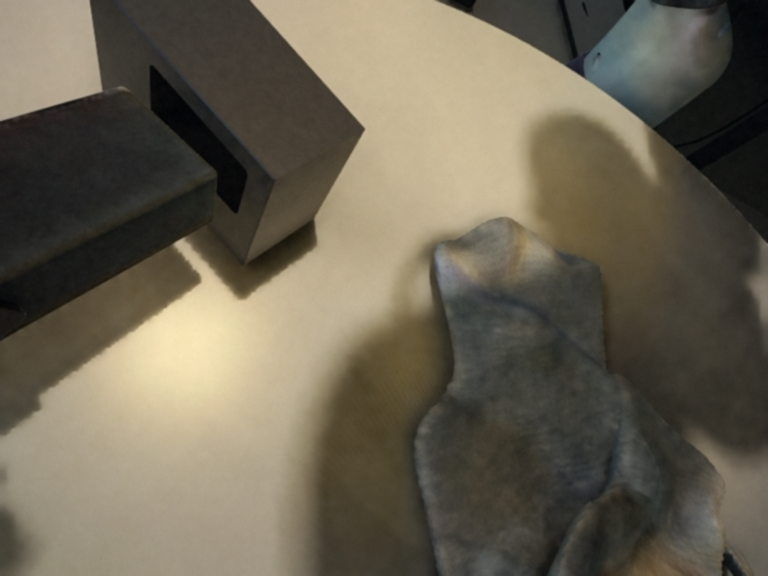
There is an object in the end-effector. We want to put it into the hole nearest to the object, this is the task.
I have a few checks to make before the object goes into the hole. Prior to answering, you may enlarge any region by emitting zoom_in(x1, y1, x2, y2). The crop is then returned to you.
zoom_in(0, 0, 340, 340)
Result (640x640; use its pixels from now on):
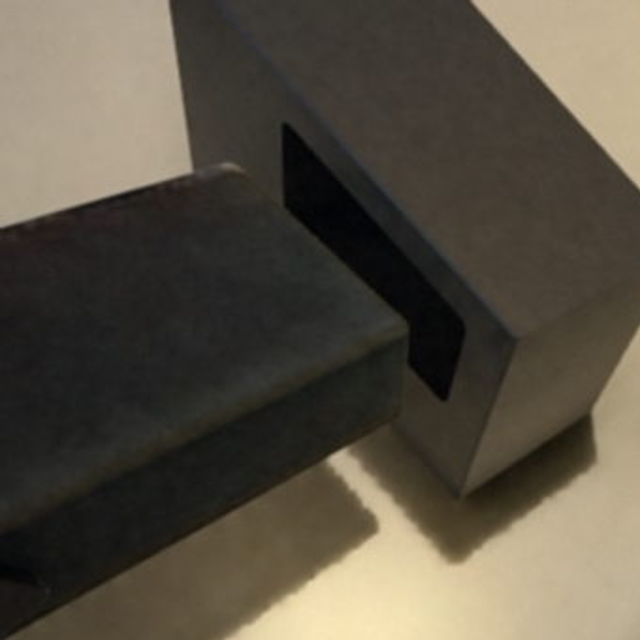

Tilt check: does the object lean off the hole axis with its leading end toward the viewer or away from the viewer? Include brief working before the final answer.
If it were straight, the object would be seen about 68° from end-on
It's seen about 64° from end-on
Its back end leans 68 - 64 = 4° toward the viewer, so its leading end points away from the viewer
So: away

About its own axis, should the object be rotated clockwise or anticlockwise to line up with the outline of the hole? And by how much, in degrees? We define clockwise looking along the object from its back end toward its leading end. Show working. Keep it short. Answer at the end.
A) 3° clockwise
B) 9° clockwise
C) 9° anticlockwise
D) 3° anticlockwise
Across its leading end, its midline runs from [241, 214] to [412, 370]
Matched to the hole, that would run from [240, 199] to [410, 382]
So it's rolled about 9° anticlockwise
So: B

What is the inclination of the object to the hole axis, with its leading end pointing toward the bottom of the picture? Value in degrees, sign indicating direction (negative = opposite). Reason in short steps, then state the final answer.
Leading end at [325, 291]
50 mm back along its center line: [63, 401]
If it were straight, that would be at [64, 408]
The difference has a component of 6.5 px toward the top of the picture
At about 6.82 px/mm, that's 6.5 / 6.82 = 1.0 mm
Its back end leans asin(1.0 / 50) = 1° that way, so its leading end points toward the bottom of the picture
So: 1
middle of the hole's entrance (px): [369, 271]
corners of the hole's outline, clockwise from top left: [281, 115], [468, 324], [445, 406], [283, 226]
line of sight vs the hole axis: 65°
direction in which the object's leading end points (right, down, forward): [0.58, -0.54, 0.61]
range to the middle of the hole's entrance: 20.0 cm

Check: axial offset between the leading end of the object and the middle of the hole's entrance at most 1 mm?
no
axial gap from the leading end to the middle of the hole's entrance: 10.4 mm
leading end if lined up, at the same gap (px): [325, 291]
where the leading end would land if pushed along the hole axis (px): [369, 271]
